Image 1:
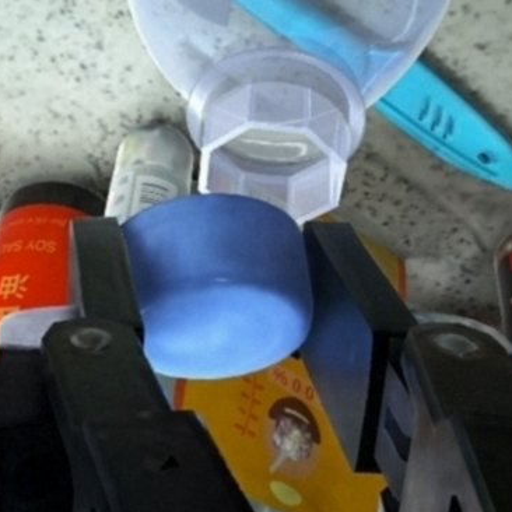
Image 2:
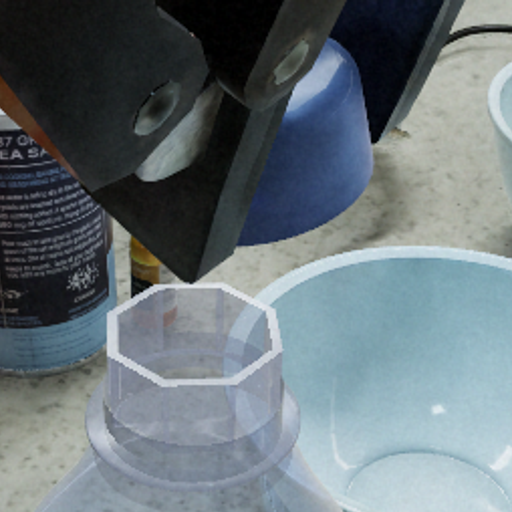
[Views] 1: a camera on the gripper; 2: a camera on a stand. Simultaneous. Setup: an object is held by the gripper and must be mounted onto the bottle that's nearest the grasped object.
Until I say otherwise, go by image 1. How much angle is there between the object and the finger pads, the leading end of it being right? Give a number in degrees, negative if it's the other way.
-0.2
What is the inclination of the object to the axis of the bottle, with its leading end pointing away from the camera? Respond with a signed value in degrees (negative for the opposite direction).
-7.7
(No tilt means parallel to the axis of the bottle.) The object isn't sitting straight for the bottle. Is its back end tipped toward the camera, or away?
Away
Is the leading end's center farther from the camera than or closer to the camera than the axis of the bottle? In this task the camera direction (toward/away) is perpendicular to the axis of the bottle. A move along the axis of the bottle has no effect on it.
Closer
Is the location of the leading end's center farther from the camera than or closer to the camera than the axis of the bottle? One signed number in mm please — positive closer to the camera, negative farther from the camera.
3.0
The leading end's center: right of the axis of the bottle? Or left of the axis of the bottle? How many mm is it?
Left, 10.0 mm
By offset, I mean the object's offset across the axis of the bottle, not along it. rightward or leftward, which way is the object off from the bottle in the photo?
leftward
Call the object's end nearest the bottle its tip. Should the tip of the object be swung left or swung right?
It should be swung right.
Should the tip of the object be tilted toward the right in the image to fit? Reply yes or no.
yes
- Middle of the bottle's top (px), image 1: (270, 177)
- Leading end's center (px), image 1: (203, 252)
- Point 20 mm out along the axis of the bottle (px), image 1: (265, 261)
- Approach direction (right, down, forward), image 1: [0.20, -0.66, 0.73]
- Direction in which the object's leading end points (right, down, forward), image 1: [0.00, -0.75, 0.66]
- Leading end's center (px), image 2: (258, 177)
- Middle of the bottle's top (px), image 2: (194, 331)
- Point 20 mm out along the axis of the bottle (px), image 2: (194, 211)
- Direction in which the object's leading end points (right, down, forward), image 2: [0.13, 0.70, 0.70]
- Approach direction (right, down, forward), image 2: [-0.08, 0.76, 0.64]
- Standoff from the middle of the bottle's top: 22.2 mm
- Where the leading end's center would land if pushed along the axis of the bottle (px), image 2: (252, 309)
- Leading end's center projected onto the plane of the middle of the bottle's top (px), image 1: (214, 160)
